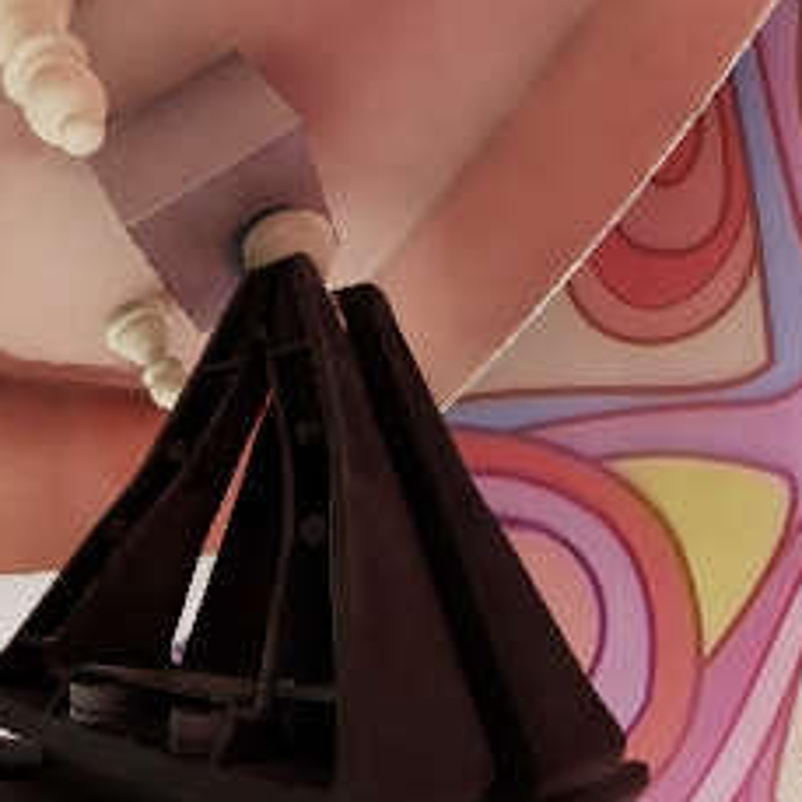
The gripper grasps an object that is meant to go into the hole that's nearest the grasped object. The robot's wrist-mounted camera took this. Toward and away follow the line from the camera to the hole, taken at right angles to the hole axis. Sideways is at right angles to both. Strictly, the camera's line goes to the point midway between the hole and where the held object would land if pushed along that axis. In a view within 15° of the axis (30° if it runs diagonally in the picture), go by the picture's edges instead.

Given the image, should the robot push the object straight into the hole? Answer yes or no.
No. Tilt the object's rear end 15.0° right and 12.6° away from the camera, pivoting on its leading end. Move the object 0.30 cm left and 0.37 cm away from the camera. Then guide it straight in.
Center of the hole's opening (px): [265, 241]
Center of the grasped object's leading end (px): [288, 242]
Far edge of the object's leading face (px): [304, 268]
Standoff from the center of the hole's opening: 0.54 cm
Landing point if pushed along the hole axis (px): [271, 221]
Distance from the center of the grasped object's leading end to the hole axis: 0.48 cm
